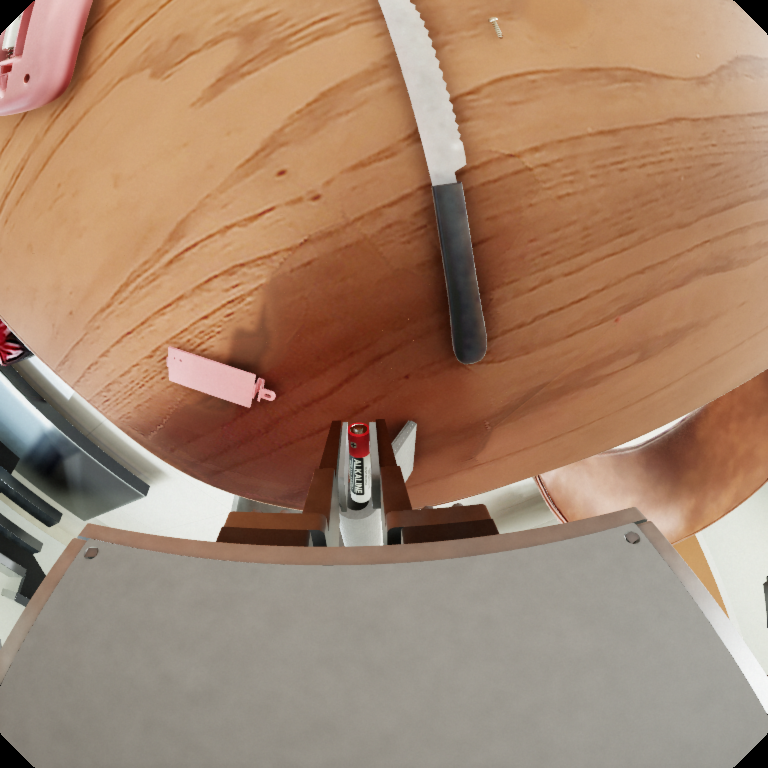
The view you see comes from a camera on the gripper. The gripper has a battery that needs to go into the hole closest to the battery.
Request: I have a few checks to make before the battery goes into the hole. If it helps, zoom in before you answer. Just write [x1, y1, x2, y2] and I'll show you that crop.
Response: [310, 420, 410, 520]
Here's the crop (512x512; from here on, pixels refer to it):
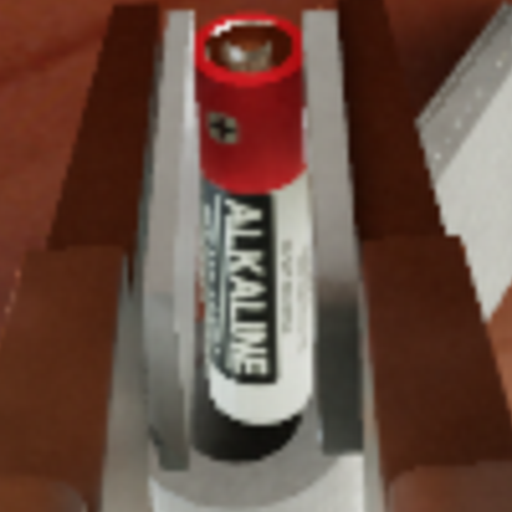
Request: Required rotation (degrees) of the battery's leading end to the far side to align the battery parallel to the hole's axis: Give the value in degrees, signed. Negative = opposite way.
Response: +11
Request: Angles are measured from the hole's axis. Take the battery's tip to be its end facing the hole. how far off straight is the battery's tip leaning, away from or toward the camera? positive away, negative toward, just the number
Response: -11°
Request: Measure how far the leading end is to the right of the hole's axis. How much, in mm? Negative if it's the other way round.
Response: +2.6
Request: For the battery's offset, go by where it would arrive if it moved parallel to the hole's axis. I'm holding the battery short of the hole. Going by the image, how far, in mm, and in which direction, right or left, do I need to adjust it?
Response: 2.6 mm, left
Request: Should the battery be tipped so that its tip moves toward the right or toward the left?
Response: Its tip should move toward the right.
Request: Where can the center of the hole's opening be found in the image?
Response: [238, 408]
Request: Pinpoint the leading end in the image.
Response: [261, 387]
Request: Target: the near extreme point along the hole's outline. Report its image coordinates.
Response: [245, 463]
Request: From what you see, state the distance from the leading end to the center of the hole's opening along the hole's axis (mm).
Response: 4.0 mm
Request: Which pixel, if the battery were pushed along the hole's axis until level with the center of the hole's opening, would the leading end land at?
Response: [263, 408]
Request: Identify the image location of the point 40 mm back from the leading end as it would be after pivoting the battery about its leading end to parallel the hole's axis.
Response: [232, 139]
